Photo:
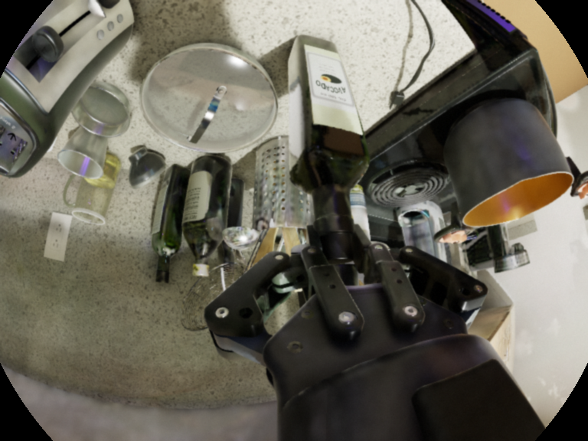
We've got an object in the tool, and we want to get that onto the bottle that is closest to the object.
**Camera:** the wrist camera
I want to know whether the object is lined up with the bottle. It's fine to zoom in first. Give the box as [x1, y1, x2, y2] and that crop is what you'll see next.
[280, 210, 380, 310]
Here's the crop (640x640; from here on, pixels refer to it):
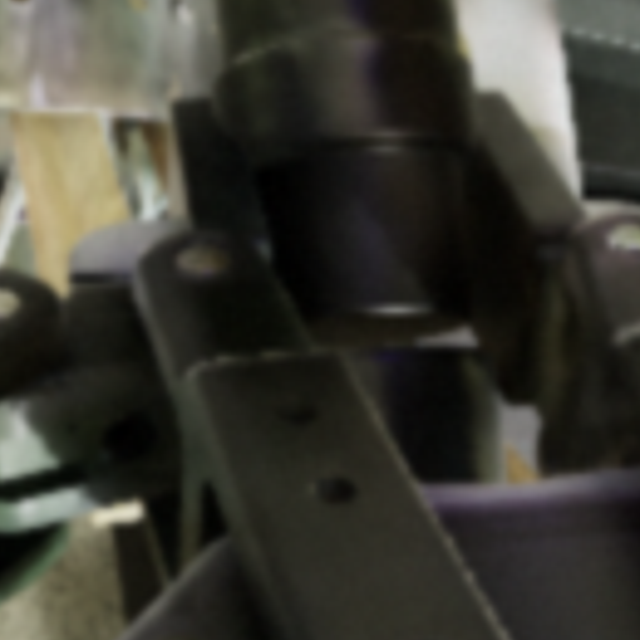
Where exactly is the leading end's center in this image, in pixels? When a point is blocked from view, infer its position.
(361, 363)
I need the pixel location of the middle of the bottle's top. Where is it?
(361, 332)
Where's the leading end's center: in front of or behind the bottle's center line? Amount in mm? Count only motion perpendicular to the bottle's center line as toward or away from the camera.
Can't tell exactly from this view: probably between 12.0 mm in front and 4.0 mm behind. A closer look or another angle would help.
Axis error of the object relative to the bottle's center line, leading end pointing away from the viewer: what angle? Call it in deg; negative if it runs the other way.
0
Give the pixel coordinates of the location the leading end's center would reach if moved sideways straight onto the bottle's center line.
(363, 361)
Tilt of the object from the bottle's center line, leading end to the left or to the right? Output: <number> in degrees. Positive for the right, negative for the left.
0
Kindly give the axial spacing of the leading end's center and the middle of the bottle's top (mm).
3.3 mm
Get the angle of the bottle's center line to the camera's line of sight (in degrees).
81 degrees
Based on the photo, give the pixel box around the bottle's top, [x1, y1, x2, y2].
[250, 312, 472, 350]
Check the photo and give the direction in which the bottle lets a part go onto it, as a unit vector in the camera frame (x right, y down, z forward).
[-0.02, -0.94, 0.34]
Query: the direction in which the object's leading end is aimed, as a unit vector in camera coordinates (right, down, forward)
[-0.02, -0.94, 0.33]
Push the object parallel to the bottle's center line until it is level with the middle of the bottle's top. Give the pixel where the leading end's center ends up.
(359, 334)
